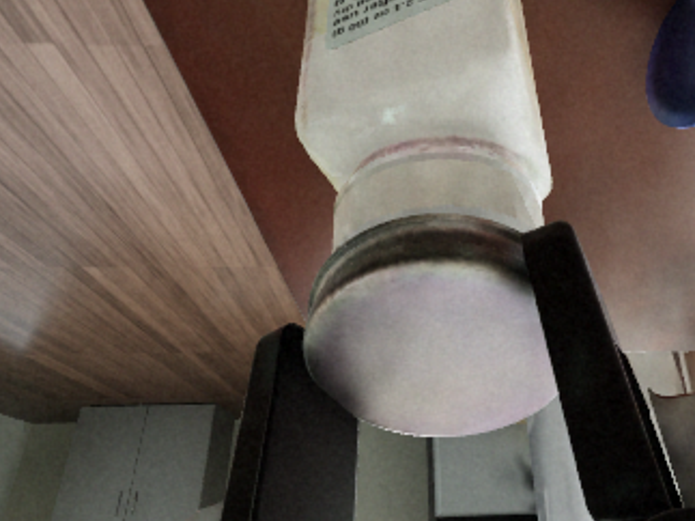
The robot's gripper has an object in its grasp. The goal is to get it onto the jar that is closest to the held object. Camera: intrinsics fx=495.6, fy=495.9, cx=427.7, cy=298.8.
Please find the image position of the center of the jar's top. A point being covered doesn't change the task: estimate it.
(439, 269)

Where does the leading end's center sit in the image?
(439, 319)

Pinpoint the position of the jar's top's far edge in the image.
(441, 312)

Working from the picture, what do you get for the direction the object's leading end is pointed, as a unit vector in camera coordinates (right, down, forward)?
[0.03, -0.70, 0.71]

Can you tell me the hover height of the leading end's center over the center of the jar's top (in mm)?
9.9

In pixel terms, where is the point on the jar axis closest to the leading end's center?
(441, 319)

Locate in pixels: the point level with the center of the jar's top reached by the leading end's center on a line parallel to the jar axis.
(437, 268)

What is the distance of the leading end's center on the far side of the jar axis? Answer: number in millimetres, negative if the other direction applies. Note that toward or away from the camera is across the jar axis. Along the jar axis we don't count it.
-0.3

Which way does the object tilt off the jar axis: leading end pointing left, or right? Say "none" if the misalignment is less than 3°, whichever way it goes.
none

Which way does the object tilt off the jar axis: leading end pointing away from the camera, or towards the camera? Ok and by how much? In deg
20° away

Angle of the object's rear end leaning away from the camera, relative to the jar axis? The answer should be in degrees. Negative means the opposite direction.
-20
